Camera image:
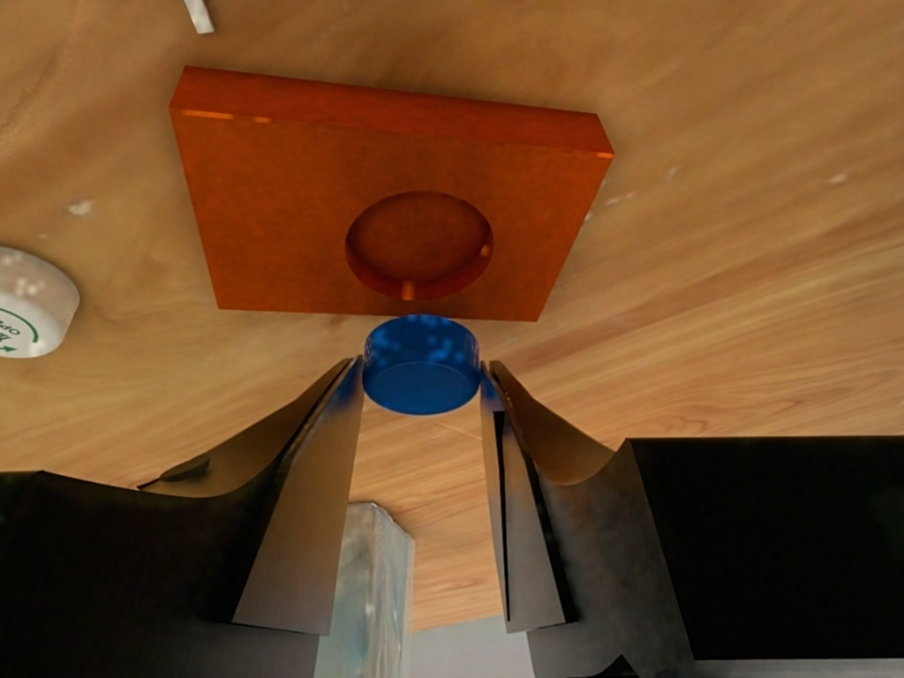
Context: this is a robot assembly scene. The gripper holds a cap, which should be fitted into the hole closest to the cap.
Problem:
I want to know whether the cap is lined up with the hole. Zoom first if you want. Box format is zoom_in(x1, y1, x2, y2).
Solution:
zoom_in(290, 130, 600, 440)
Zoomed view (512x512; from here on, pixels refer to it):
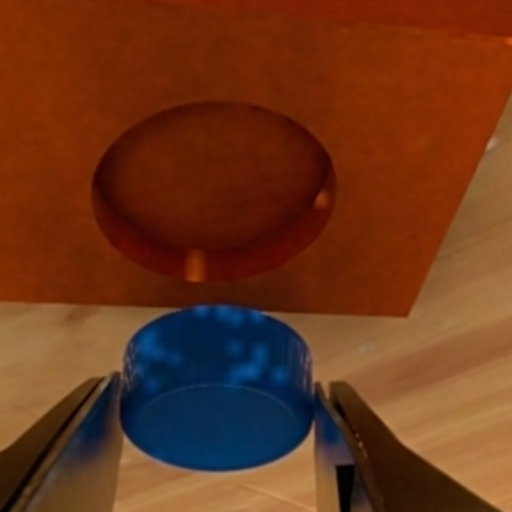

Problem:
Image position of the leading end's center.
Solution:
(218, 365)

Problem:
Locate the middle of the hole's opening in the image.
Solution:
(215, 201)

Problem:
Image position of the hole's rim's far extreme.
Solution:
(220, 281)

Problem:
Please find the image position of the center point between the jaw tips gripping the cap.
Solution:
(217, 369)

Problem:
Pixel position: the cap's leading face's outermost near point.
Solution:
(213, 305)

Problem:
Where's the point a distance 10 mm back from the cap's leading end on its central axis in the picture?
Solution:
(217, 418)

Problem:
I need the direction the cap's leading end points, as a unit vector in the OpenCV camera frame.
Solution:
[-0.02, -0.80, 0.60]

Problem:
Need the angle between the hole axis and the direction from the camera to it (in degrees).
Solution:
44.1°

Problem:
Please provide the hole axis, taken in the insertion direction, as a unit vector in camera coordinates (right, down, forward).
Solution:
[-0.09, -0.80, 0.60]

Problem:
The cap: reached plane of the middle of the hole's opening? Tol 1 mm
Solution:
no

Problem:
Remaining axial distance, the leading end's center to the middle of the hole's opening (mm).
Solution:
12 mm

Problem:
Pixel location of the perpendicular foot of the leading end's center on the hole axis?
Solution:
(220, 264)

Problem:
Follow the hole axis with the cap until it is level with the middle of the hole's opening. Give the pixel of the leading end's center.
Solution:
(213, 304)

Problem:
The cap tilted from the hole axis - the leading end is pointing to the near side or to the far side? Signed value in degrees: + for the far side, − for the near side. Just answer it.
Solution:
-0.1

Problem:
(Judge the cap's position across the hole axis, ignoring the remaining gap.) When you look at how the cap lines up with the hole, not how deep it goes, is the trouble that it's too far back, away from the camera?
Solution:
Yes

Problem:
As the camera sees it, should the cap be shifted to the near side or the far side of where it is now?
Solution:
the near side

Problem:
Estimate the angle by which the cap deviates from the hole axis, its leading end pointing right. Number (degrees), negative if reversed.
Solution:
4.0

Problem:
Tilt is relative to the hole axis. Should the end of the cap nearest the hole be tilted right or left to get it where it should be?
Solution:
left

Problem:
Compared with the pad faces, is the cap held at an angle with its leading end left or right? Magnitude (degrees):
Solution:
left, 0.1°

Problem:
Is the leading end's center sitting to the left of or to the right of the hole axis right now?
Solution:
left

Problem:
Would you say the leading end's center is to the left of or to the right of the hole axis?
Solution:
left
